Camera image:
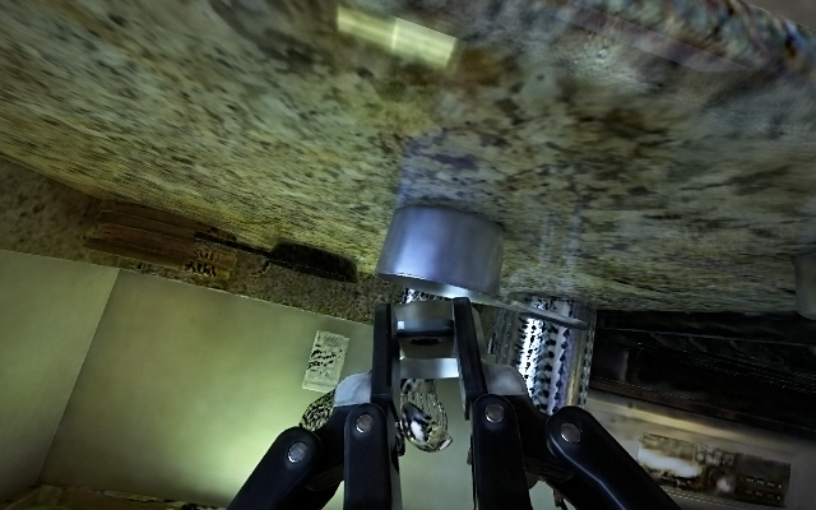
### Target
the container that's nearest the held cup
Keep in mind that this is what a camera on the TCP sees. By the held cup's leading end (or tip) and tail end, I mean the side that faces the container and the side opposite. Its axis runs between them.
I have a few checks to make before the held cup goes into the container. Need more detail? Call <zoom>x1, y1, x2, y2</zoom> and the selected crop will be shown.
<zoom>340, 240, 540, 440</zoom>
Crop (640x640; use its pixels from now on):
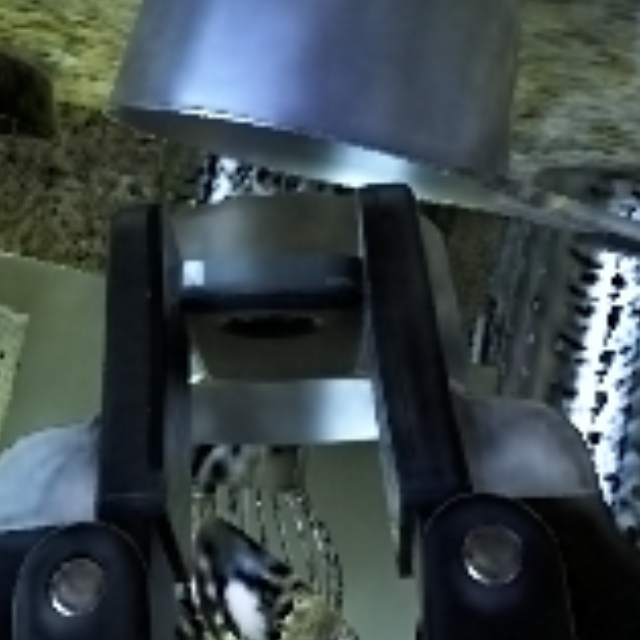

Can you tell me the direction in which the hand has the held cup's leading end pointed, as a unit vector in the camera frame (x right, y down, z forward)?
[-0.02, -0.88, 0.48]

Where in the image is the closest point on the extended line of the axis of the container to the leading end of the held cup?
(282, 243)

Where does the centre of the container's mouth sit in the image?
(300, 158)

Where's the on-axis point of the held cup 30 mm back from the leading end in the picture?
(292, 392)

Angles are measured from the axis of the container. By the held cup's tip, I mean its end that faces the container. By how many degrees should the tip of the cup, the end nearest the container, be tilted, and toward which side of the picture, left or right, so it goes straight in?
14.3° to the right

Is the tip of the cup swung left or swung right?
It's swung left.

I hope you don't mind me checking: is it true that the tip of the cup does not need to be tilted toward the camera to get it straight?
No

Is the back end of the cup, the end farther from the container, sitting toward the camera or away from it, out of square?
Toward the camera

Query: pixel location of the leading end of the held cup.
(285, 244)

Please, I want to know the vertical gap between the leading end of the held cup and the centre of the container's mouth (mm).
18.2 mm

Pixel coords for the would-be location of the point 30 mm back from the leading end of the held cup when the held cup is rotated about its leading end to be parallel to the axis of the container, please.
(253, 390)

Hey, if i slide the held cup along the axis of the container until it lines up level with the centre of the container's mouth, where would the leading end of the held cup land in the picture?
(303, 158)
